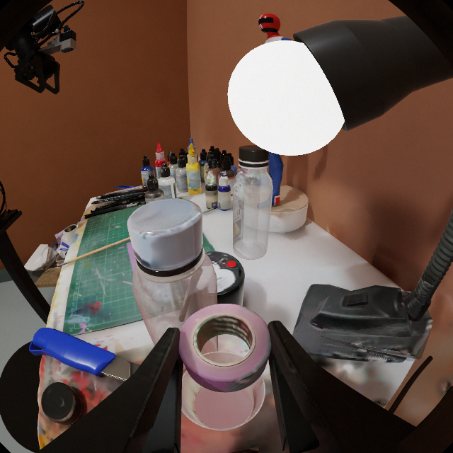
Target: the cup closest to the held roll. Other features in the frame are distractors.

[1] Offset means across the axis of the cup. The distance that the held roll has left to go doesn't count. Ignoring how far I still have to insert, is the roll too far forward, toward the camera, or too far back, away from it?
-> It's too far back.
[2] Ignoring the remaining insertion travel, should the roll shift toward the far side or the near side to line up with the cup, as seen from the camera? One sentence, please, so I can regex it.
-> It should shift toward the near side.
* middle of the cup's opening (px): [220, 388]
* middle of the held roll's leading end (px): [225, 354]
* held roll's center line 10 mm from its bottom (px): [225, 345]
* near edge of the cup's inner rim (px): [224, 429]
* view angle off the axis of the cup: 16 degrees
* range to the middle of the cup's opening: 14.3 cm
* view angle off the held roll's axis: 26 degrees
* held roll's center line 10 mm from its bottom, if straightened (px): [225, 345]
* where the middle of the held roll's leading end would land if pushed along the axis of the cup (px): [226, 374]
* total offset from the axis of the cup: 1.1 cm
